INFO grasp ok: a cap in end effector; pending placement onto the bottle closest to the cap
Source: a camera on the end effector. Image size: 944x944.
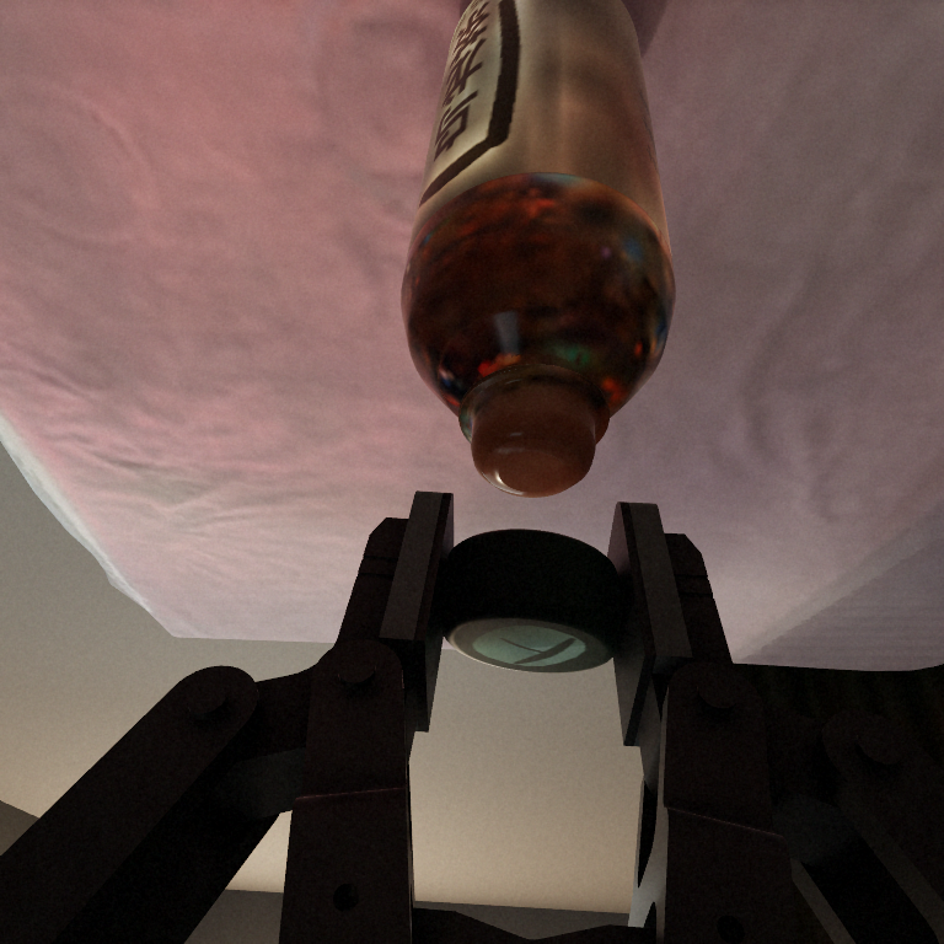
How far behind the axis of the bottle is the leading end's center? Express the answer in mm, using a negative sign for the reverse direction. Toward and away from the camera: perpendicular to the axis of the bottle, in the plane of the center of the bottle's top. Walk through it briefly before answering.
Leading end at (531, 564), bottle at (532, 473)
Gap along the axis ≈ 23.9 mm
Pushed straight on, it lands at (531, 460)
Its miss has a component of 12.2 px toward the viewer
Scale that way ≈ 3.0 px/mm
Offset = 12.2 / 3.0 = 4.1 mm
So: -4.1
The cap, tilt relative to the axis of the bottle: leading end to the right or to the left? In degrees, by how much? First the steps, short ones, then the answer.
Leading end at (531, 564)
10 mm back along its center line: (528, 616)
If it were straight, that would be at (530, 614)
The difference has a component of 2.2 px to the left
At about 5.78 px/mm, that's 2.2 / 5.78 = 0.4 mm
Its back end leans asin(0.4 / 10) = 2° that way, so its leading end points to the right
So: 2° right
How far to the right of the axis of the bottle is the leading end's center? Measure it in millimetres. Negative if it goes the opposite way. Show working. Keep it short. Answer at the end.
Leading end at (531, 564), bottle at (532, 473)
Gap along the axis ≈ 23.9 mm
Pushed straight on, it lands at (531, 460)
Its miss has a component of 1.4 px to the left
Scale that way ≈ 4.92 px/mm
Offset = 1.4 / 4.92 = 0.3 mm
So: -0.3
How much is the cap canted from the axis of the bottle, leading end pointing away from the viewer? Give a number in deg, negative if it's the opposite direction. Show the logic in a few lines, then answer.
If it were straight, the cap would be seen about 60° from end-on
It's seen about 64° from end-on
Its back end leans 64 - 60 = 4° away from the viewer, so its leading end points toward the viewer
So: -4
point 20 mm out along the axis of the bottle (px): (532, 557)
